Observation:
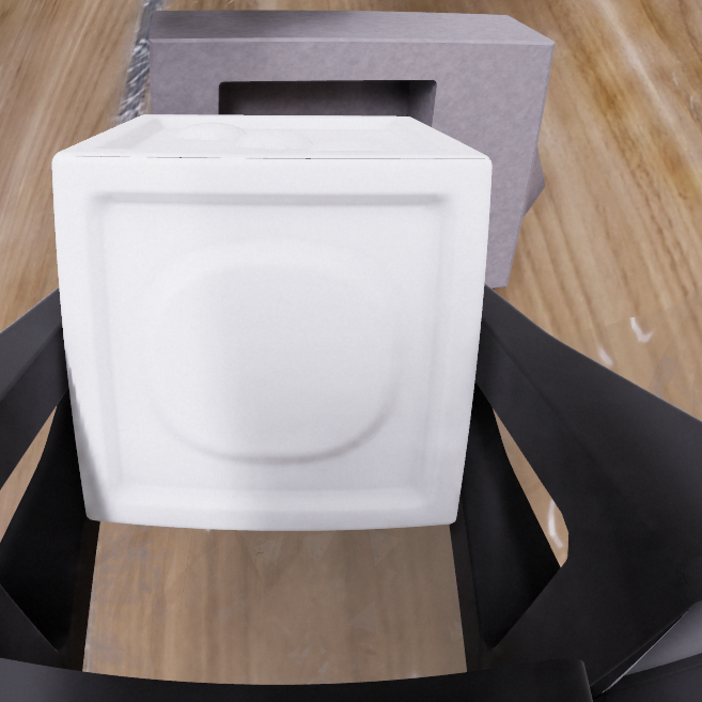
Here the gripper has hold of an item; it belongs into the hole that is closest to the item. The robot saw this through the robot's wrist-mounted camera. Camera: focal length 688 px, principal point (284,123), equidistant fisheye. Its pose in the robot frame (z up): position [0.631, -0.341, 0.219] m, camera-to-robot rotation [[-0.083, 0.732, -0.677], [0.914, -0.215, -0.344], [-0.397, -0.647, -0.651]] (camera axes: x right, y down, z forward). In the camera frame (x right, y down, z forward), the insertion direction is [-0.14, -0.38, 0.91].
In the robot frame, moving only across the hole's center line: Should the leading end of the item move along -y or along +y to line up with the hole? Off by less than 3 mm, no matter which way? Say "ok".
+y

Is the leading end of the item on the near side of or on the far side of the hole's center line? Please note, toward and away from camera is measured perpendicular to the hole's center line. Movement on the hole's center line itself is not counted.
Near side

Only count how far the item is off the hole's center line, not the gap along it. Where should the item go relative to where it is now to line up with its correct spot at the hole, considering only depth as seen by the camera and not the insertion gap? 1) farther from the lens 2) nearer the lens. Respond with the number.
1

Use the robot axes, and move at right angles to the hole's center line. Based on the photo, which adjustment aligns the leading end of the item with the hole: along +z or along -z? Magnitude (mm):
-z, 13 mm

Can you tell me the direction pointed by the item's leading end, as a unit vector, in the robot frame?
[-0.75, -0.32, -0.58]

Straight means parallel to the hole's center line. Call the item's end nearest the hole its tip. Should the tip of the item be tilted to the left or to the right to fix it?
The tip should be tilted to the left.

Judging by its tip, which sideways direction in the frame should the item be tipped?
Left

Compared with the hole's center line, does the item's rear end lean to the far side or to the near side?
Near side

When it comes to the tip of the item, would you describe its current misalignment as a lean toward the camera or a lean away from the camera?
Away

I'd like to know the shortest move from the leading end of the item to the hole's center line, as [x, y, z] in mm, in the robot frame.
[-1.4, 13.6, -12.7]

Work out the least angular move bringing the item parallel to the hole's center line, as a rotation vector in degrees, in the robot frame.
[-7, 17, -1]
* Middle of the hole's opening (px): (324,182)
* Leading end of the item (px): (275,249)
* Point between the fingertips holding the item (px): (274,285)
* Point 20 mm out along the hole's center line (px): (342,221)
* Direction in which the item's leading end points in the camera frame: [0.00, -0.10, 0.99]
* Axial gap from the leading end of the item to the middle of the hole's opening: 38 mm
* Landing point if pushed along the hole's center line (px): (254,166)
